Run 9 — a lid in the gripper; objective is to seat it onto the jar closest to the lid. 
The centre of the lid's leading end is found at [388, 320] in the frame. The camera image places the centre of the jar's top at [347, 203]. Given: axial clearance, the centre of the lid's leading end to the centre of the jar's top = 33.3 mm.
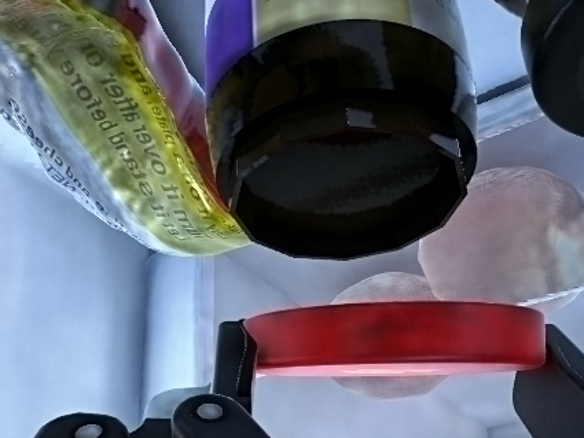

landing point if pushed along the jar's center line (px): [373, 194]

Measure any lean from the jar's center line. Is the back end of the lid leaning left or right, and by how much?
Left, 4°
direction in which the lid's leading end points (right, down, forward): [-0.01, -0.99, 0.13]
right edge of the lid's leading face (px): [541, 316]

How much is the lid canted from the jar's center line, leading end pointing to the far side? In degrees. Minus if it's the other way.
-18
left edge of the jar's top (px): [231, 217]

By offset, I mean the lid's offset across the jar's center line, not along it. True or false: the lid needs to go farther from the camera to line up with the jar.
True

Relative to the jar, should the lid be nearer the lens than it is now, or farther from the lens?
Farther
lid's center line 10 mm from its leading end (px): [389, 366]
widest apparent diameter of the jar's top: 237 px
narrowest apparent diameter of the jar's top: 131 px
